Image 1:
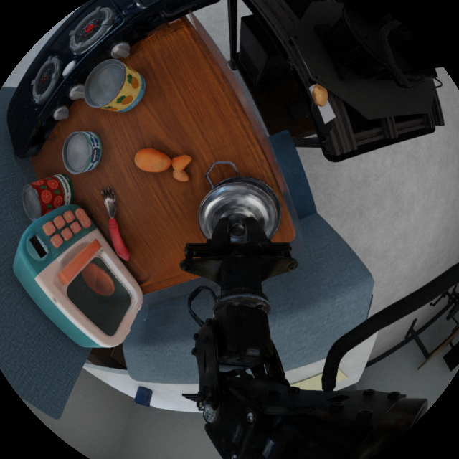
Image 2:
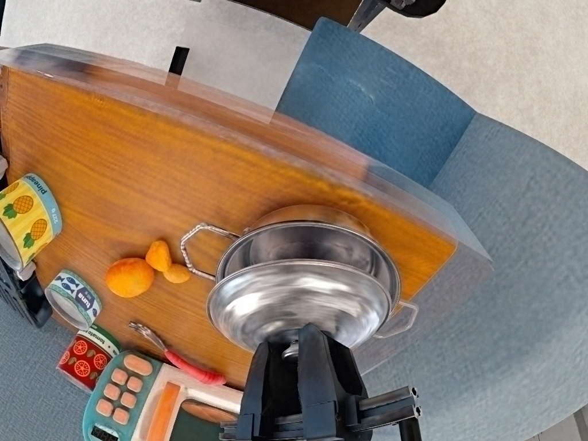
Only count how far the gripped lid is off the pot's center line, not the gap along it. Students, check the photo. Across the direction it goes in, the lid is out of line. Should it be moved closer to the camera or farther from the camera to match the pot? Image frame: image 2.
Closer
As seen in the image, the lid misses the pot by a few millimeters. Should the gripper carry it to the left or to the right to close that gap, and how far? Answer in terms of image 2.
To the right, 2.9 mm
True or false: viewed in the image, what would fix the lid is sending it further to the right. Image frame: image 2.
True
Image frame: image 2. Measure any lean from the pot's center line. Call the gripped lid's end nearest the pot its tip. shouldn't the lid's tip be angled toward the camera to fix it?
no
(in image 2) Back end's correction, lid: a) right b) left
b
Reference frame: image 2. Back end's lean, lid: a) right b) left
a
